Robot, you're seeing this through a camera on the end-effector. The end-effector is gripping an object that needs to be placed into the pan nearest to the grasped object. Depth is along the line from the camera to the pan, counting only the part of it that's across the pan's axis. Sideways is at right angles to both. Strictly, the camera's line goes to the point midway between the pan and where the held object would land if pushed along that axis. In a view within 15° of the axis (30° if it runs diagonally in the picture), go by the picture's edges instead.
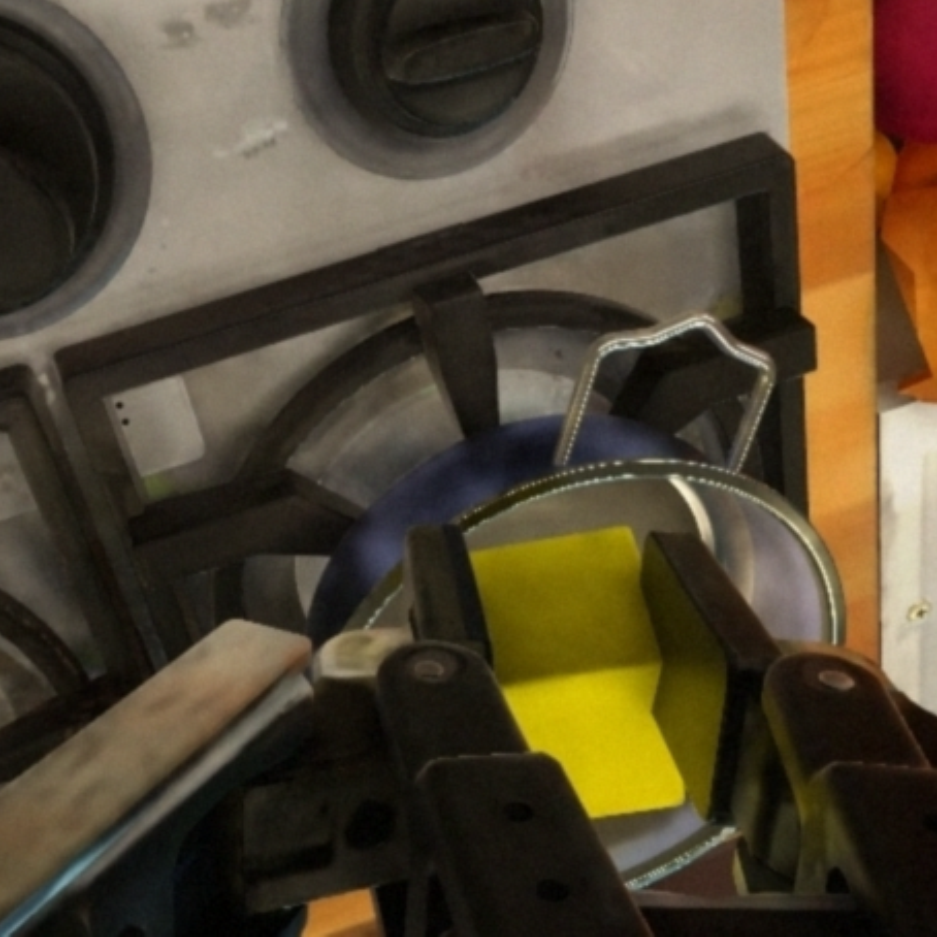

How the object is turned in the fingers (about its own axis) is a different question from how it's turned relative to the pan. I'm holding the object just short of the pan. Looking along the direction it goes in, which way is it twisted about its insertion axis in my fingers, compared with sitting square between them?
Counterclockwise

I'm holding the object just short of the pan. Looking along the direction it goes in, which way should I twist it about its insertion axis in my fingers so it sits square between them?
Clockwise

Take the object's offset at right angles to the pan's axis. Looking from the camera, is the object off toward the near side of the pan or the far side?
Near side

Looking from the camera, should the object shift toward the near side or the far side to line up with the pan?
Far side

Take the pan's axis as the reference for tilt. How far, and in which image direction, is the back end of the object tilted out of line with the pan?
14° to the left

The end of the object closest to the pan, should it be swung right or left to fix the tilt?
It should be swung left.

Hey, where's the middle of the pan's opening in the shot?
(586, 711)

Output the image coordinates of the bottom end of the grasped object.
(542, 611)

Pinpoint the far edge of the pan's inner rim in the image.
(677, 856)

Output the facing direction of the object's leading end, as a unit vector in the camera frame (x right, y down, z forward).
[-0.01, -0.57, 0.82]

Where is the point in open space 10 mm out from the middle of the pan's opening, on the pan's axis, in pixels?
(610, 750)

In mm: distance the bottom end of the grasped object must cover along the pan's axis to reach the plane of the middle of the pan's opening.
9.1 mm

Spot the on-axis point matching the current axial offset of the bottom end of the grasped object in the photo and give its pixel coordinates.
(608, 746)

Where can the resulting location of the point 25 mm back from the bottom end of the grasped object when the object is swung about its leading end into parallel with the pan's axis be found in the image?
(608, 717)

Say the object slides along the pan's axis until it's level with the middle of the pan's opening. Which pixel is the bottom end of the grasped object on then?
(521, 578)
